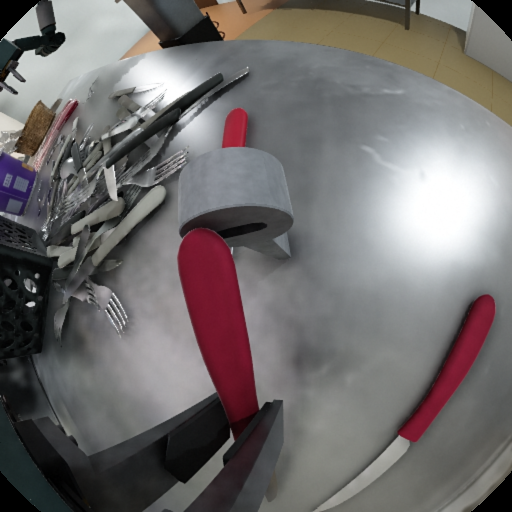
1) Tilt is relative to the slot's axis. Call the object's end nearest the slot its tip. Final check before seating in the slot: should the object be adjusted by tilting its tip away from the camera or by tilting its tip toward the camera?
It should be adjusted by tilting its tip 21.4° away from the camera.
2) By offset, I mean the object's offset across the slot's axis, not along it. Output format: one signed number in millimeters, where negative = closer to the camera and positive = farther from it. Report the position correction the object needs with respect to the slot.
8.8
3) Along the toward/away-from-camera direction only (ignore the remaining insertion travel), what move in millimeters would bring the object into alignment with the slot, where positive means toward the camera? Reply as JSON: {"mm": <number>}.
{"mm": -8.8}
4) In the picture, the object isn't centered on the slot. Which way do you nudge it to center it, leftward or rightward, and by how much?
Rightward, 12.8 mm
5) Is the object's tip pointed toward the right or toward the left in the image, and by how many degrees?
Toward the left, 5.0°
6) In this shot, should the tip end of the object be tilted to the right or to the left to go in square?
It should be tilted to the right.
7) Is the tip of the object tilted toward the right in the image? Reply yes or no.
no
